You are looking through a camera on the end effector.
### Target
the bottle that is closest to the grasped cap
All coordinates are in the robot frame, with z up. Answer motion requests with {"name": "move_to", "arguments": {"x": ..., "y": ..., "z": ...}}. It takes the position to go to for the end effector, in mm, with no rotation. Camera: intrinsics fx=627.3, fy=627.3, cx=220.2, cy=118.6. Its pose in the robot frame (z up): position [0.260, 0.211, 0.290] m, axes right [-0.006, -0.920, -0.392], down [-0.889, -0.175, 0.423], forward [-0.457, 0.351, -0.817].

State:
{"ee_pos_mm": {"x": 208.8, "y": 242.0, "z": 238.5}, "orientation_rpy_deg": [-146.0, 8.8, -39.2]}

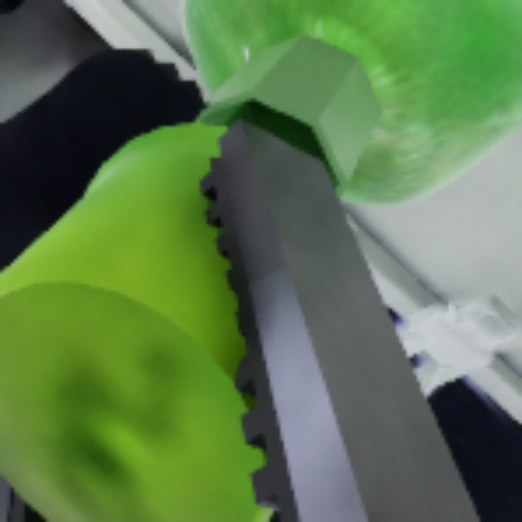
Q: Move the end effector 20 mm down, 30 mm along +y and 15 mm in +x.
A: {"name": "move_to", "arguments": {"x": 223.8, "y": 272.0, "z": 218.5}}

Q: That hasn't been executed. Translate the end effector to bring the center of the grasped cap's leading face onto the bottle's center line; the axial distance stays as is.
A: {"name": "move_to", "arguments": {"x": 206.3, "y": 243.6, "z": 238.5}}
